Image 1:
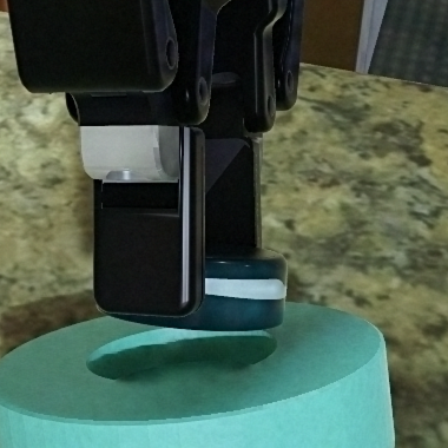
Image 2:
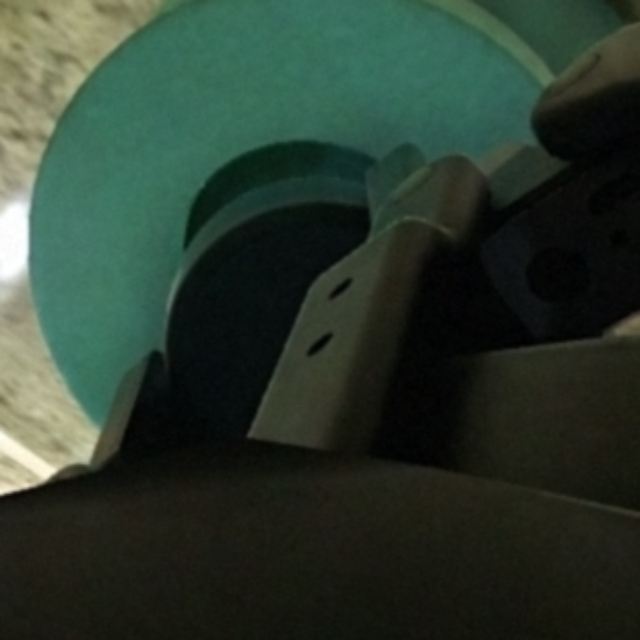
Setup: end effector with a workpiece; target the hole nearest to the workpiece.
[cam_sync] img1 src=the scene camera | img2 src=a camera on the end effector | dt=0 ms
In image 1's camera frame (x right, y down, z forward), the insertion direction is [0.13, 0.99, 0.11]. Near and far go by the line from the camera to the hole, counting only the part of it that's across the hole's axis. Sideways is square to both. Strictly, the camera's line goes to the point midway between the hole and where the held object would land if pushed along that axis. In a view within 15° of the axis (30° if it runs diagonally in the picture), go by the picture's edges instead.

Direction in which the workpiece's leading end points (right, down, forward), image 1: [-0.06, 1.00, 0.03]
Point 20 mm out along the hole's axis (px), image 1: (169, 262)

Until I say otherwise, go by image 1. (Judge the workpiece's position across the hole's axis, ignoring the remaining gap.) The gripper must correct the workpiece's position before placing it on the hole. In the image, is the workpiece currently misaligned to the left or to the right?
To the right

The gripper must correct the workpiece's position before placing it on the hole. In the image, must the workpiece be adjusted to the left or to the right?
To the left

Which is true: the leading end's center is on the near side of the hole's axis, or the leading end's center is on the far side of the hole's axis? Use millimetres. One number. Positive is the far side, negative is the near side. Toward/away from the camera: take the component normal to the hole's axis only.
-1

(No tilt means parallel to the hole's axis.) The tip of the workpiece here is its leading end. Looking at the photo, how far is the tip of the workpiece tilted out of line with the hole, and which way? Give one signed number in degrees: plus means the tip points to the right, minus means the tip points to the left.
-11°

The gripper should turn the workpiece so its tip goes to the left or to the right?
So the tip goes to the right.
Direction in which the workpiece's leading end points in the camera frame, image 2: [-0.02, -0.35, 0.94]
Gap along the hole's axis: 8 mm

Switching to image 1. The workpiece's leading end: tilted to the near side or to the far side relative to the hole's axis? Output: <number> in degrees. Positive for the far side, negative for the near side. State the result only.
-5

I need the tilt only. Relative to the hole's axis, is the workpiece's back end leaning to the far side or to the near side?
Far side
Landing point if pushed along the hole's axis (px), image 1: (193, 351)
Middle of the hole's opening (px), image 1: (180, 351)
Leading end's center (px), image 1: (189, 314)
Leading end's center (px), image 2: (313, 315)
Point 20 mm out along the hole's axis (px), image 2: (284, 330)
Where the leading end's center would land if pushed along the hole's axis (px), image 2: (321, 295)
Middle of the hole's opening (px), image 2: (308, 281)
